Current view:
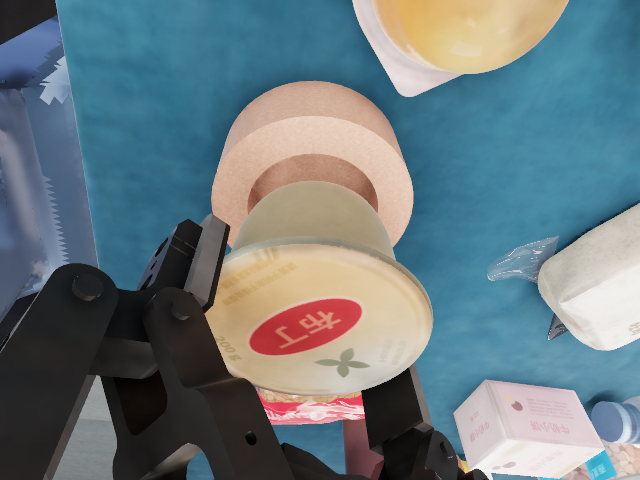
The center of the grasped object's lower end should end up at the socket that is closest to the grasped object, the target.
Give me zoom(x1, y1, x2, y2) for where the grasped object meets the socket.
zoom(230, 60, 580, 410)
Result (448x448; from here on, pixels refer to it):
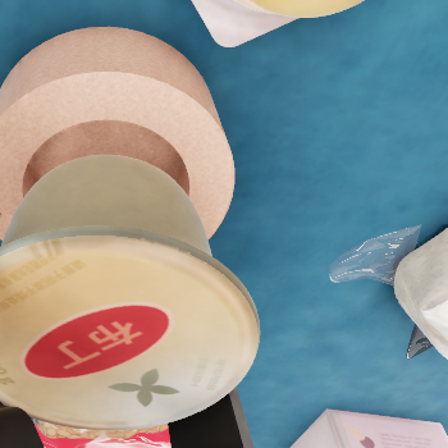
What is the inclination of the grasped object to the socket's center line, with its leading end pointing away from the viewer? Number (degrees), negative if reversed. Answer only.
0
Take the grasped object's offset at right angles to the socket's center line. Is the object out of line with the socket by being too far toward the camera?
Yes
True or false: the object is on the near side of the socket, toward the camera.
True
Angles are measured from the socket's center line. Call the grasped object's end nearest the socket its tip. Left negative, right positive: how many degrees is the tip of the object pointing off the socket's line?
3°
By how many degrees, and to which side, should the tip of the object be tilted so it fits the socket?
3° to the left
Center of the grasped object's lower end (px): (108, 223)
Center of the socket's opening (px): (106, 194)
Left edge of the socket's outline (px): (22, 196)
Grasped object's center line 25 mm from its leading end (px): (105, 279)
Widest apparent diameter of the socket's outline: 167 px
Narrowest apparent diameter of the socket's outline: 135 px
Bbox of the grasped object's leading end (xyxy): [24, 152, 191, 281]
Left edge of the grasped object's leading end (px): (24, 222)
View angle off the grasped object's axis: 40°
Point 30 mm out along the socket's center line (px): (107, 247)
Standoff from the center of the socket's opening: 32.1 mm
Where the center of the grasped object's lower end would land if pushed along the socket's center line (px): (106, 167)
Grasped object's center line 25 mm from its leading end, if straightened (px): (109, 279)
